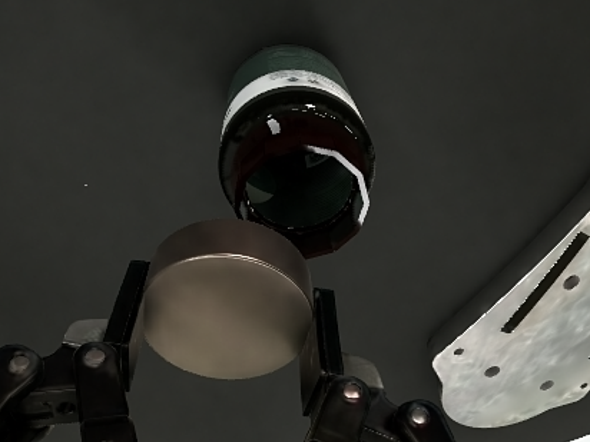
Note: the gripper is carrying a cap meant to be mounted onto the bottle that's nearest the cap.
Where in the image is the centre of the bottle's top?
(302, 206)
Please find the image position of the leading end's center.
(228, 286)
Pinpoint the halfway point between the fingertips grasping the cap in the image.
(227, 291)
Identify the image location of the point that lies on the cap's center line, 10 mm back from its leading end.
(226, 307)
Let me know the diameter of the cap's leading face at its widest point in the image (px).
164
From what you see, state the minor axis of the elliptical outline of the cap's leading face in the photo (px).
122
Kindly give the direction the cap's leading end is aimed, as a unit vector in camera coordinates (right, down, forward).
[0.07, -0.64, 0.77]
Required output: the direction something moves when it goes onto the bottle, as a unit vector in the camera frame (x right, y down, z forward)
[0.06, -0.63, 0.78]
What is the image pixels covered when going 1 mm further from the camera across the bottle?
2.4
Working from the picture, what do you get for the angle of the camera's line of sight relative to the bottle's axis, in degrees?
32
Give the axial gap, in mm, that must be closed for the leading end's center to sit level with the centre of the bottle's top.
26.3 mm
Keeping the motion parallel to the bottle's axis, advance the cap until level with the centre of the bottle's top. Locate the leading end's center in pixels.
(232, 239)
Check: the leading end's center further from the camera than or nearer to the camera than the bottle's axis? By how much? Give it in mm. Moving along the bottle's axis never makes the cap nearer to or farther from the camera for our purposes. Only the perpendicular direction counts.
14.1 mm further
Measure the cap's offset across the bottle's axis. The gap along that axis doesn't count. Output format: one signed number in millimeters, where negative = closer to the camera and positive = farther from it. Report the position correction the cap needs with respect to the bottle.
-14.1
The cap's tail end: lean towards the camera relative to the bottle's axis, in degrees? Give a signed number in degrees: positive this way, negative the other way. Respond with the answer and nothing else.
-1
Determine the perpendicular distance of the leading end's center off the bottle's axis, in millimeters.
29.3
